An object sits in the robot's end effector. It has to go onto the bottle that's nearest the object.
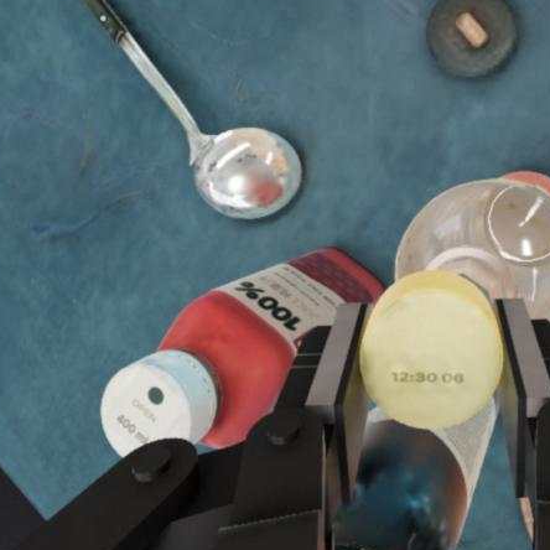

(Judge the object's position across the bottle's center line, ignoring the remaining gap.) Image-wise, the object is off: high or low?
High
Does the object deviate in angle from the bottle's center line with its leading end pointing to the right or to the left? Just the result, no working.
Left
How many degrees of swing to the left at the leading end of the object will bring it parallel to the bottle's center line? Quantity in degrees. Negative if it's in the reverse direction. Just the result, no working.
-14
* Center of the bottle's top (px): [456, 311]
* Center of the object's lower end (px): [432, 332]
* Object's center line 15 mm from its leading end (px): [432, 357]
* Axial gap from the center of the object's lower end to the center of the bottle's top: 24.2 mm
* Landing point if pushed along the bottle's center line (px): [454, 305]
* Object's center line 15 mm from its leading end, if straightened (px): [415, 355]
